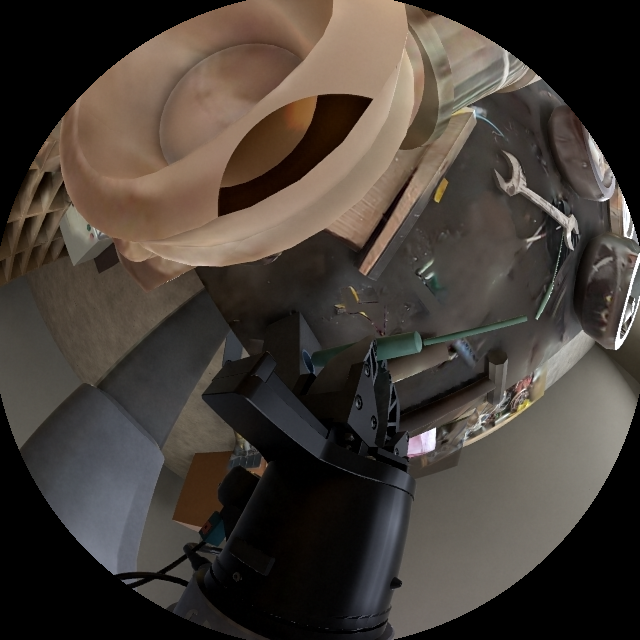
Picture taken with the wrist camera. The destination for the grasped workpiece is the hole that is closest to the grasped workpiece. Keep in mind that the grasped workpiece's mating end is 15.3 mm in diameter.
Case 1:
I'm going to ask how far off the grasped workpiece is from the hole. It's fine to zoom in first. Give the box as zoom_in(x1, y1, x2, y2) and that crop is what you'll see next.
zoom_in(270, 310, 370, 410)
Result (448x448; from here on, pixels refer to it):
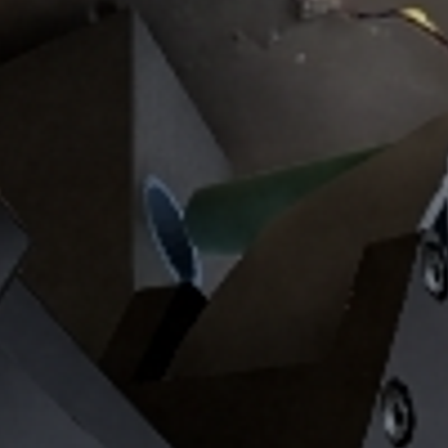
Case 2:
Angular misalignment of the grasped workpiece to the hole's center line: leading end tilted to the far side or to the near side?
far side
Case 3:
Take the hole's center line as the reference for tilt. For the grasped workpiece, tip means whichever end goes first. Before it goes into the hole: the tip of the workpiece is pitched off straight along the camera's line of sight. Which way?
Away from the lens
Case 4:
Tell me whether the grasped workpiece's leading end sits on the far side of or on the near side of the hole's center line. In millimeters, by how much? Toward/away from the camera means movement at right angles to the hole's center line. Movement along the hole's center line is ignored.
Unclear from this view: somewhere between 3.0 mm to the near side and 11.0 mm to the far side. I'd look again from closer, or from another side.
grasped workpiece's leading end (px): (197, 223)
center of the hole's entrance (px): (172, 233)
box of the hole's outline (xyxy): [148, 185, 195, 282]
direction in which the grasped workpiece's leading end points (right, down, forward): [-0.75, 0.23, 0.62]
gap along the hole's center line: 5.2 mm
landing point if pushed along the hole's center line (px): (173, 232)
